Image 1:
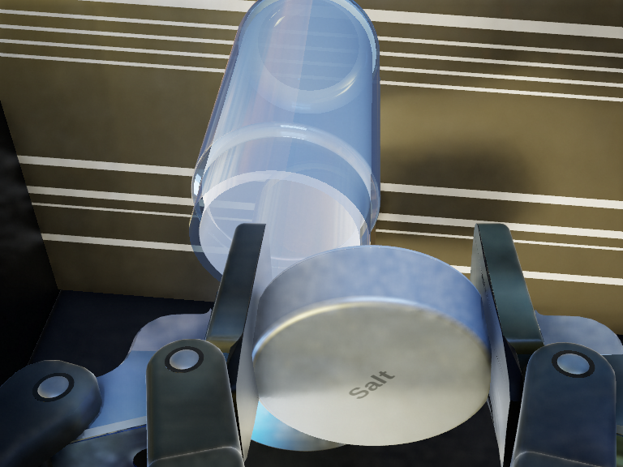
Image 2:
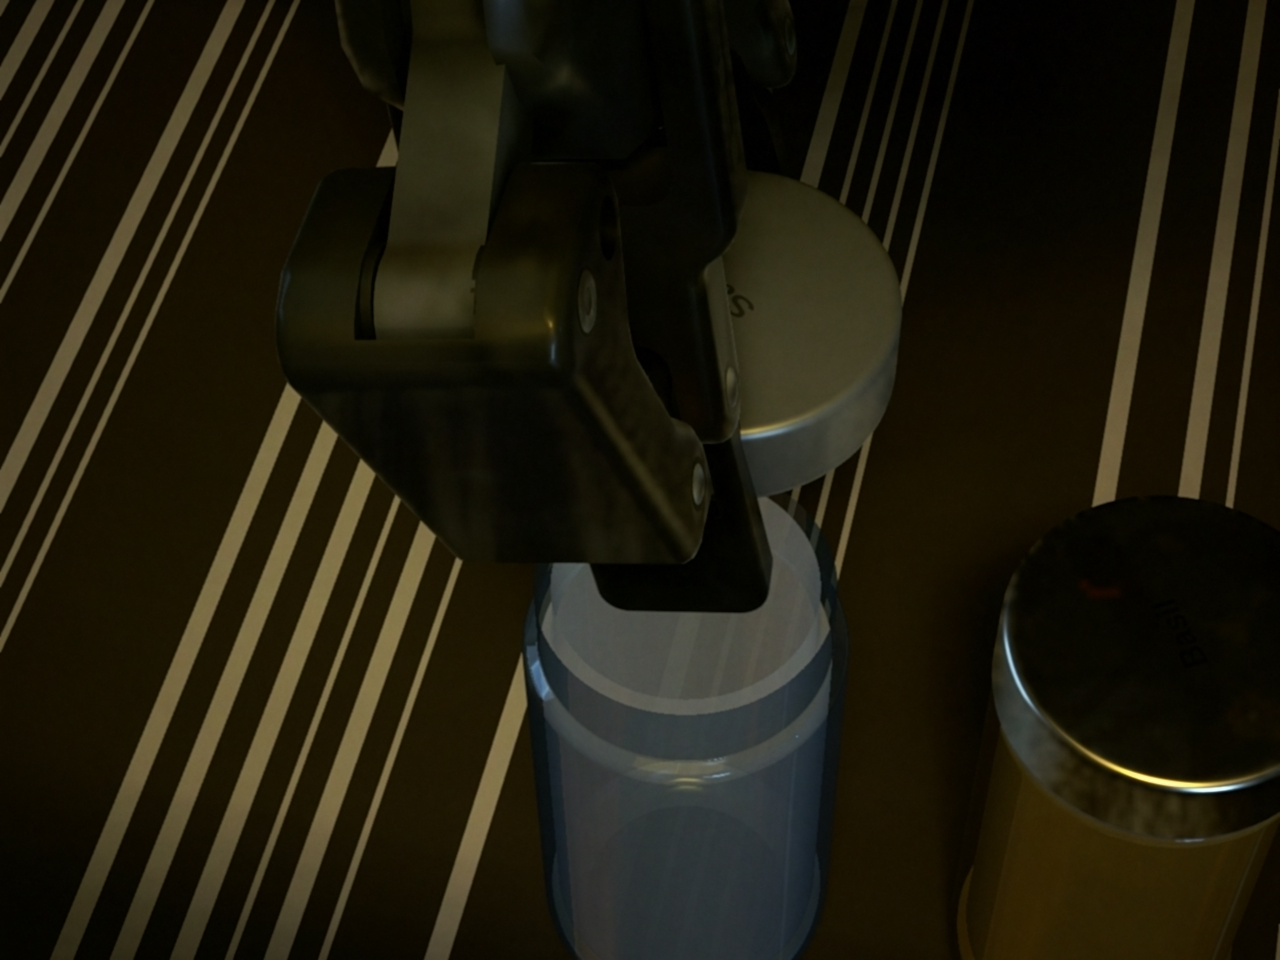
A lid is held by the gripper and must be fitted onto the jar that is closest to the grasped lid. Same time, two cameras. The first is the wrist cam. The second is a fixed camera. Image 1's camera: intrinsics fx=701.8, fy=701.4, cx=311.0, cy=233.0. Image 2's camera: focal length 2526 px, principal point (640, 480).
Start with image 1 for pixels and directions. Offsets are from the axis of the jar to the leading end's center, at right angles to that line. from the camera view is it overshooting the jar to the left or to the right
to the right

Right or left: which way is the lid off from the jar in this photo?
It's off to the right.

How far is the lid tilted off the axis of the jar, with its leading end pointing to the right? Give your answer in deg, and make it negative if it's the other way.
-1

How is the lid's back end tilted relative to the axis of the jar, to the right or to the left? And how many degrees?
right, 1°

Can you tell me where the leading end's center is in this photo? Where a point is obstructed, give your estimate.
(369, 326)

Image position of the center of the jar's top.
(284, 207)

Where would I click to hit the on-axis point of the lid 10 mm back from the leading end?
(370, 369)

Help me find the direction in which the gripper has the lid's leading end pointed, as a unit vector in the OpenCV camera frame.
[0.05, -0.68, 0.73]

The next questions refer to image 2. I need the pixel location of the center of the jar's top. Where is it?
(685, 632)

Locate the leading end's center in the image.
(718, 362)

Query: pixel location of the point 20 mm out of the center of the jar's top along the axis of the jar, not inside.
(684, 545)

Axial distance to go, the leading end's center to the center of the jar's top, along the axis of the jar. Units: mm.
32.8 mm

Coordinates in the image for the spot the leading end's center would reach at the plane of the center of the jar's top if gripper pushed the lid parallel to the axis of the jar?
(716, 513)

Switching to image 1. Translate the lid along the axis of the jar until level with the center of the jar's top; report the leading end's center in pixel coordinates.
(371, 213)

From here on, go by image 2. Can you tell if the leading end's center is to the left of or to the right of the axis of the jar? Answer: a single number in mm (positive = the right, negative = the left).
+4.1

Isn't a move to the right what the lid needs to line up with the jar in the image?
No

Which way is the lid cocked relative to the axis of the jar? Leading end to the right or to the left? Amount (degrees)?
0°
